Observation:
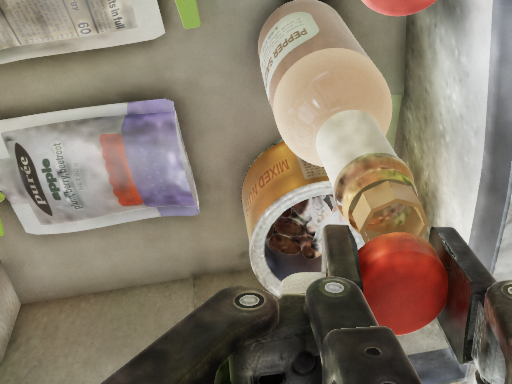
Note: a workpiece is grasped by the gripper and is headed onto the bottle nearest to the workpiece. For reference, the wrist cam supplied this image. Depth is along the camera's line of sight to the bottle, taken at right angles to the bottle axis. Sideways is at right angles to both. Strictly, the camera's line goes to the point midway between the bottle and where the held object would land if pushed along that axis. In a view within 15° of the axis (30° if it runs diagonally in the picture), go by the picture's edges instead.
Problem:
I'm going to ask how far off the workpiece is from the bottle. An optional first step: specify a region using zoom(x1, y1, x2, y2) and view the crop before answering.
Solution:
zoom(290, 150, 470, 330)
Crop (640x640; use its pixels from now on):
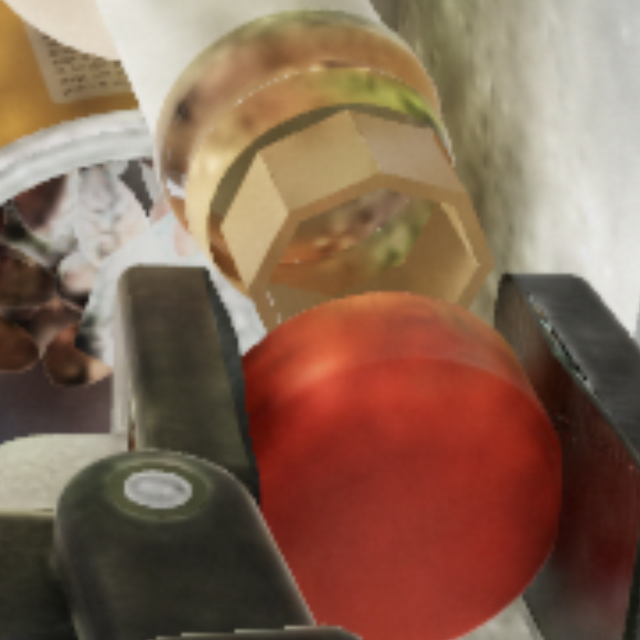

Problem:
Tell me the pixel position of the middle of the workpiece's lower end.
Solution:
(364, 436)

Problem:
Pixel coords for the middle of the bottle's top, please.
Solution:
(372, 276)

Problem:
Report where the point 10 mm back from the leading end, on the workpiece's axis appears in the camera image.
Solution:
(393, 496)

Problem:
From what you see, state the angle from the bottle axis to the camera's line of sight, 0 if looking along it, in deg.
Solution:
41 degrees

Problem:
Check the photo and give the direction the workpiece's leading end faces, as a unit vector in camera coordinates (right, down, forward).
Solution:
[0.01, -0.31, 0.95]

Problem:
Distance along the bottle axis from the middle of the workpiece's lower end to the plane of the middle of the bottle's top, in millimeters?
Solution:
16.9 mm

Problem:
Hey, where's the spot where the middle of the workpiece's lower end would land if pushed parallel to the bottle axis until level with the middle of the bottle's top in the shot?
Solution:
(304, 306)

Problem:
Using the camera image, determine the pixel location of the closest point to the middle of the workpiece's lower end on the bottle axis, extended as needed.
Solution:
(438, 405)

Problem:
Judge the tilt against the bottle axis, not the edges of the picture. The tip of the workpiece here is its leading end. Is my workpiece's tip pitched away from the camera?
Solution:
Yes.

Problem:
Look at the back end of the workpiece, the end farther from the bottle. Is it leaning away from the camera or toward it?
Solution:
Toward it
